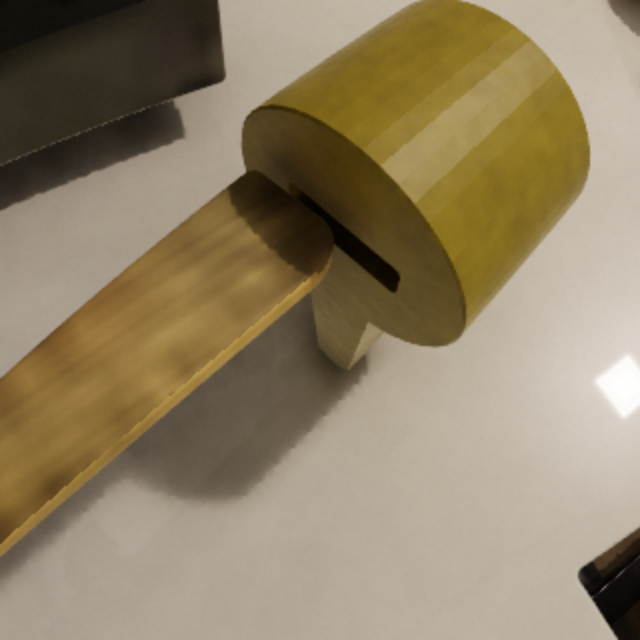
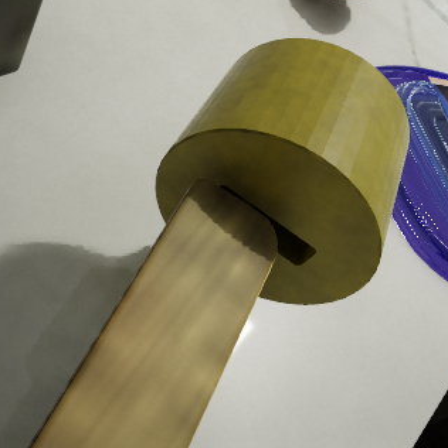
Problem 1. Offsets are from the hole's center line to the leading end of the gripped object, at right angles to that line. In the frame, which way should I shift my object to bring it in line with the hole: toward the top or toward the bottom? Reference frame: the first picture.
bottom
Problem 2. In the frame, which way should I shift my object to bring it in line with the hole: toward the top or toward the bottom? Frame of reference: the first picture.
bottom
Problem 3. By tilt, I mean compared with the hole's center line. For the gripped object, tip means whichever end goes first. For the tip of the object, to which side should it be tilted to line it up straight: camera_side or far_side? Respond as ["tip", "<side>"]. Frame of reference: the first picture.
["tip", "camera_side"]
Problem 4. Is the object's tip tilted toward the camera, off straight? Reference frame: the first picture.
No.
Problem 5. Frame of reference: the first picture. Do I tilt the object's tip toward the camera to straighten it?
Yes.
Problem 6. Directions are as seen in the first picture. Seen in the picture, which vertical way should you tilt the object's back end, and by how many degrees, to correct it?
Down, 3°
